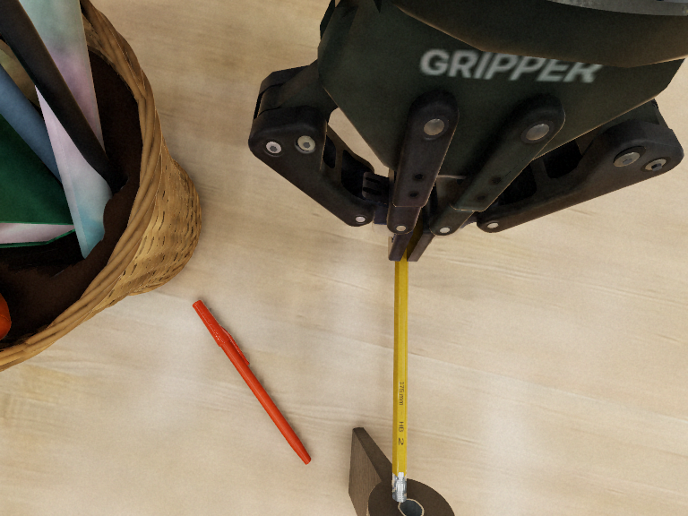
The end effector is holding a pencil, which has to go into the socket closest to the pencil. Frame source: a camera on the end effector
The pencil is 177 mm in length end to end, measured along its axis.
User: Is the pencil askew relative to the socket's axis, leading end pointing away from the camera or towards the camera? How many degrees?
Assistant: towards, 4°
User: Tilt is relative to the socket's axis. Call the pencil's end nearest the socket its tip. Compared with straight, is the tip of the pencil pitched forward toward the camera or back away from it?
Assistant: The tip is pitched forward toward the camera.
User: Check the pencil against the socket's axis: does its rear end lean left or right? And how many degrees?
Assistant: left, 3°
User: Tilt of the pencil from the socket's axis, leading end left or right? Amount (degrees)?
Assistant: right, 3°
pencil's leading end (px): (399, 497)
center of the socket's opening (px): (410, 508)
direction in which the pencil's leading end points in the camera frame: [-0.03, 0.99, -0.13]
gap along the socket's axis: 5 mm
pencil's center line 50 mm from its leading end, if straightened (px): (405, 401)
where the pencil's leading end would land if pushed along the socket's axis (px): (398, 506)
